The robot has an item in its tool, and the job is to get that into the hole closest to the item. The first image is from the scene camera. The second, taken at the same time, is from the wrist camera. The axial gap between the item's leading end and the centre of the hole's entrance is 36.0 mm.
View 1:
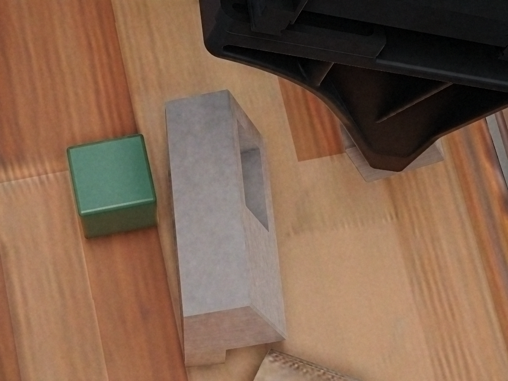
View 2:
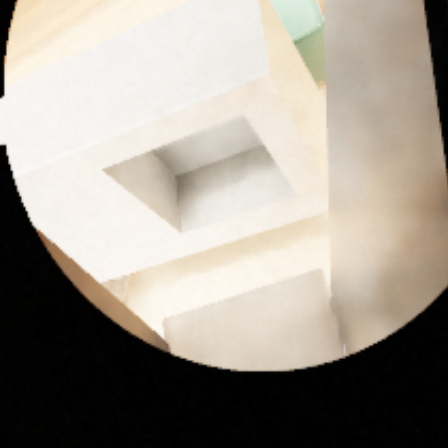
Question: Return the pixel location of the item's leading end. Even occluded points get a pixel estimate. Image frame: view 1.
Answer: (347, 130)

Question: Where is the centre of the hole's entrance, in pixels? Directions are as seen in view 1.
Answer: (253, 176)

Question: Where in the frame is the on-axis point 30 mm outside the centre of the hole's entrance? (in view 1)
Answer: (335, 160)

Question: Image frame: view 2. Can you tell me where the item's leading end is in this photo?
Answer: (263, 320)

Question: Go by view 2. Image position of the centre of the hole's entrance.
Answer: (207, 183)

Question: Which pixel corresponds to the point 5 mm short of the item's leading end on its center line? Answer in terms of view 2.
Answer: (268, 343)

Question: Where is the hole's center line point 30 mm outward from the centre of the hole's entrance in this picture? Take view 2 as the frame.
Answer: (222, 307)

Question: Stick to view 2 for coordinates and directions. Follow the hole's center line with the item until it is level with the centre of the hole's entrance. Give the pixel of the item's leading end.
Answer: (241, 164)

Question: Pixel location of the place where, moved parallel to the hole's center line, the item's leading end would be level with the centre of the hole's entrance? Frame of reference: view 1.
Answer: (248, 149)

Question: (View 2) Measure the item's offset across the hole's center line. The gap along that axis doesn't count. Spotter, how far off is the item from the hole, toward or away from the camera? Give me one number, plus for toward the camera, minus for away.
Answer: +5.7 mm

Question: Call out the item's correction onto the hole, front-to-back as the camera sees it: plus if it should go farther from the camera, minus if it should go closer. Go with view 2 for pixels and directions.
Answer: +5.7 mm

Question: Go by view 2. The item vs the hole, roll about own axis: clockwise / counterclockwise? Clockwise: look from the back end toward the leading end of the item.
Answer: Clockwise

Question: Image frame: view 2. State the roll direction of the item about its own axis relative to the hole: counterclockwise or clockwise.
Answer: Clockwise

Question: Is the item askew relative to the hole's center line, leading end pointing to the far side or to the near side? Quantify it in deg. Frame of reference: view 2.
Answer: Far side, 5°

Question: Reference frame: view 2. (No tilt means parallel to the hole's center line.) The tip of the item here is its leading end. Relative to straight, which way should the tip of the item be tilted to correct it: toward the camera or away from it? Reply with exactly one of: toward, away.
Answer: toward

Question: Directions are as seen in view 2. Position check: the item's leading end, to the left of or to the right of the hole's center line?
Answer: Right

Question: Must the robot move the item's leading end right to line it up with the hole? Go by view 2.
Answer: No
